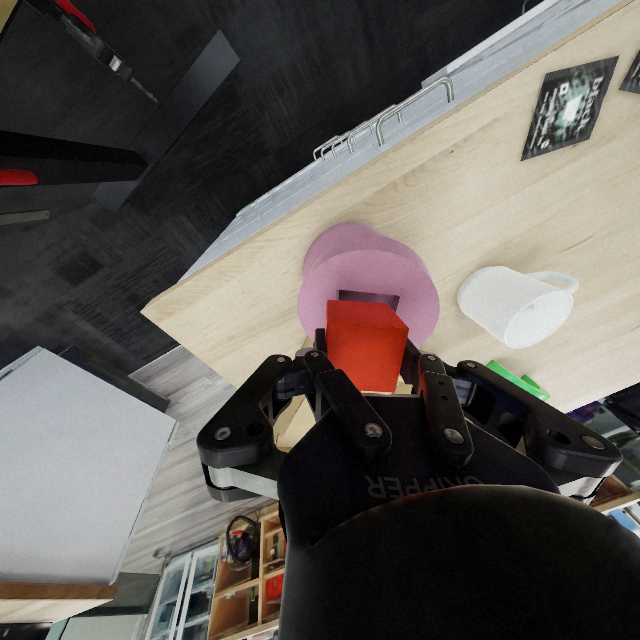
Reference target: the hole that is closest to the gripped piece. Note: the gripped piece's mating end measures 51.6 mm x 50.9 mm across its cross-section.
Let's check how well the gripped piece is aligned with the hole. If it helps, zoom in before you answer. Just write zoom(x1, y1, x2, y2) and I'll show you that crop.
zoom(290, 260, 440, 410)
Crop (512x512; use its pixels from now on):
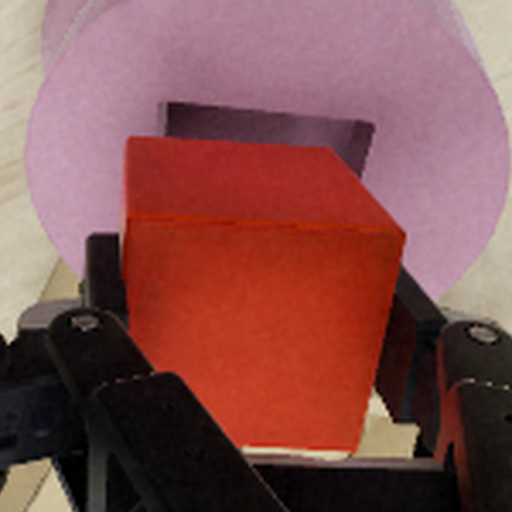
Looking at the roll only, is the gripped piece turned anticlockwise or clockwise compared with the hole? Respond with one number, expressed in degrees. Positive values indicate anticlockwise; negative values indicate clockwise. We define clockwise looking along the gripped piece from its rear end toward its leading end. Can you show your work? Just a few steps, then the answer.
Across its leading end, its midline runs from (118, 228) to (317, 240)
Matched to the hole, that would run from (118, 229) to (317, 239)
So it's rolled about 1° clockwise
Answer: -1
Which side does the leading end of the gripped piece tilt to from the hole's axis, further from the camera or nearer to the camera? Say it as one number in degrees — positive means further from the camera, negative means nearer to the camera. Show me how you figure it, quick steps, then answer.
Leading end at (217, 234)
50 mm back along its center line: (245, 338)
If it were straight, that would be at (198, 391)
The difference has a component of 47.3 px nearer to the camera
At about 3.25 px/mm, that's 47.3 / 3.25 = 14.6 mm
Its rear end leans asin(14.6 / 50) = 17° that way, so its leading end points further from the camera
Answer: +17
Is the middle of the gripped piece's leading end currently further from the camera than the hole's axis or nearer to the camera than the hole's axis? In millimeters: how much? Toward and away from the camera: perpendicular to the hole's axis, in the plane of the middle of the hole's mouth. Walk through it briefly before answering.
Leading end at (217, 234), hole at (250, 195)
Gap along the axis ≈ 14.7 mm
Pushed straight in, it lands at (221, 199)
Its miss has a component of 7.2 px further from the camera
Scale that way ≈ 2.93 px/mm
Offset = 7.2 / 2.93 = 2.5 mm
Answer: further, 2.5 mm
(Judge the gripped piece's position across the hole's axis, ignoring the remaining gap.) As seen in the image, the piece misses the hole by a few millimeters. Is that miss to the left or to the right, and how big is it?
To the left, 7.5 mm
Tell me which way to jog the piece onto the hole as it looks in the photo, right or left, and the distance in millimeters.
Right, 7.5 millimeters
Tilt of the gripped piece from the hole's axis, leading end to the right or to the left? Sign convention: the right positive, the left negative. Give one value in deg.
-10
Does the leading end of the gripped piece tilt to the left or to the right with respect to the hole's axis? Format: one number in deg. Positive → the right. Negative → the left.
-10
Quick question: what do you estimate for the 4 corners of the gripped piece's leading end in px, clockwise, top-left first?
(124, 133), (333, 145), (302, 326), (112, 314)
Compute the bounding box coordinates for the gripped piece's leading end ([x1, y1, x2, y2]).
[112, 133, 333, 326]
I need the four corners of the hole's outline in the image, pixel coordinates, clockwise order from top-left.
(156, 99), (376, 122), (333, 279), (147, 254)
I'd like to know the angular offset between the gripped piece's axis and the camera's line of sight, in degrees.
25°
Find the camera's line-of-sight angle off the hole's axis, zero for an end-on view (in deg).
37°
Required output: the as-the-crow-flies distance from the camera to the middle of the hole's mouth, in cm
20.6 cm
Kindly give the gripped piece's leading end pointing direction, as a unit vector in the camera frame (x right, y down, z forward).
[0.03, -0.37, 0.93]
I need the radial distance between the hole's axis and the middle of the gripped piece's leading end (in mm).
7.9 mm
